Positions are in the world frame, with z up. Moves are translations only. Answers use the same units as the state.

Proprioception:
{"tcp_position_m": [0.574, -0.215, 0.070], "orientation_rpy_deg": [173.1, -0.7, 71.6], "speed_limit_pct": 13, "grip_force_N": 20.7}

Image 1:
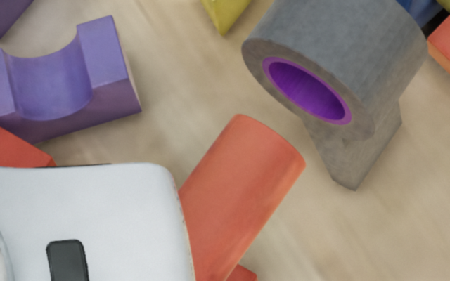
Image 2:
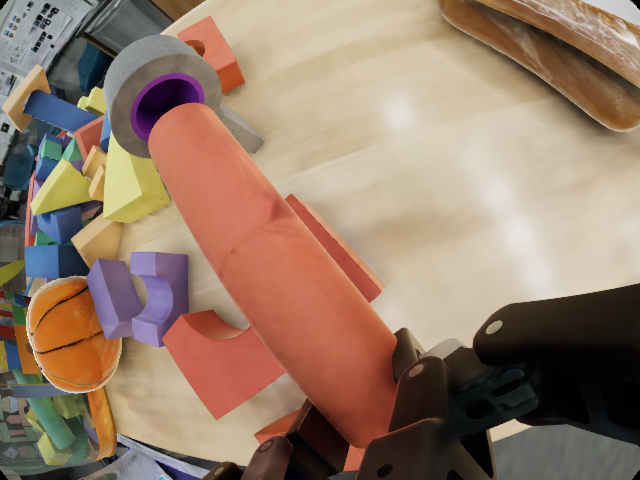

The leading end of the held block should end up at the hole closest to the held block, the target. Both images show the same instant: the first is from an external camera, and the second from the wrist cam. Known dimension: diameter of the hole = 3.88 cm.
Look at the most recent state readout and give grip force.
20.7 N
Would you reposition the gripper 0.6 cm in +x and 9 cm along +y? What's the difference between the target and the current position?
[0.006, 0.090, 0.000]
